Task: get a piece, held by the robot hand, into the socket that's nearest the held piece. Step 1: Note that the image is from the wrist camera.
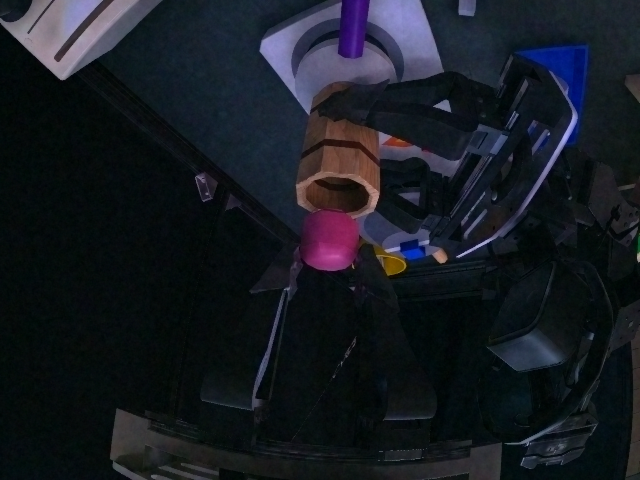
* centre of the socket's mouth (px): (336, 198)
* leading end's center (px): (331, 217)
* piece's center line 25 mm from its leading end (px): (327, 264)
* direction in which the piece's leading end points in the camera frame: [0.10, -0.90, 0.43]
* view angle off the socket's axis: 55°
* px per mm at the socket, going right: 1.9

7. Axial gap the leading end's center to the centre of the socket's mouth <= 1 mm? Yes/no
no
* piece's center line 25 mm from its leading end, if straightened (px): (327, 263)
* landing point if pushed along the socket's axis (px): (332, 201)

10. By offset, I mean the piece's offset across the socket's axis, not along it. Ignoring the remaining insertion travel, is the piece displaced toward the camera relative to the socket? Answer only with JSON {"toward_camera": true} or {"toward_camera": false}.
{"toward_camera": false}

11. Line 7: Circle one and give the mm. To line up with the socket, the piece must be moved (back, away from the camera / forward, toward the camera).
Forward, toward the camera, 2 mm

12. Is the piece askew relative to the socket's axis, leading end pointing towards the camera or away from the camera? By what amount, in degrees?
towards, 1°

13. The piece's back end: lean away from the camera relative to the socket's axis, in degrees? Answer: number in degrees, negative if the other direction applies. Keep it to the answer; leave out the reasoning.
1
